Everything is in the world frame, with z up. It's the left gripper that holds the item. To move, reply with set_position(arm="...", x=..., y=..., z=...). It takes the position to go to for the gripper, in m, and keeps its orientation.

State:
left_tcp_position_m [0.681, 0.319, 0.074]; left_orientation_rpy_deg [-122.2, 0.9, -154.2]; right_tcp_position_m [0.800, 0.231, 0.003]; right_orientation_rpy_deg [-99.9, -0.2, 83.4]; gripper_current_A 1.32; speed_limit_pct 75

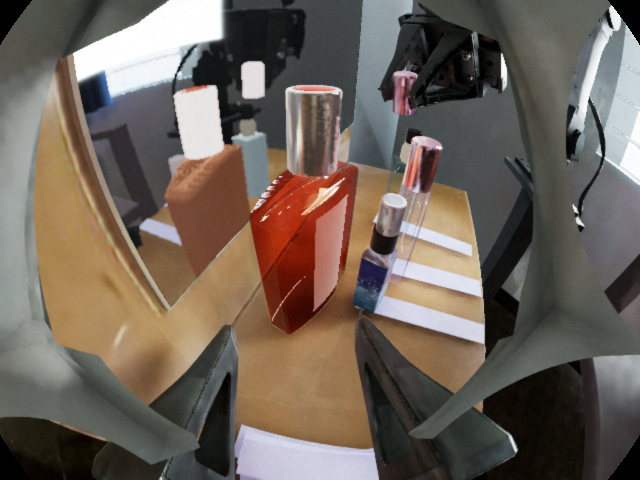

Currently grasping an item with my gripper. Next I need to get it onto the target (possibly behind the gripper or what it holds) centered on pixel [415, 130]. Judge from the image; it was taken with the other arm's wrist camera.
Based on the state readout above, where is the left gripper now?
[0.681, 0.319, 0.074]

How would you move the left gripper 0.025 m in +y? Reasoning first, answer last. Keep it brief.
Now at [0.681, 0.319, 0.074]
Move by [0.000, 0.025, 0.000]
x: 0.681 + 0.000 = 0.681
y: 0.319 + 0.025 = 0.344
z: 0.074 + 0.000 = 0.074
Final answer: set_position(arm="left", x=0.681, y=0.344, z=0.074)
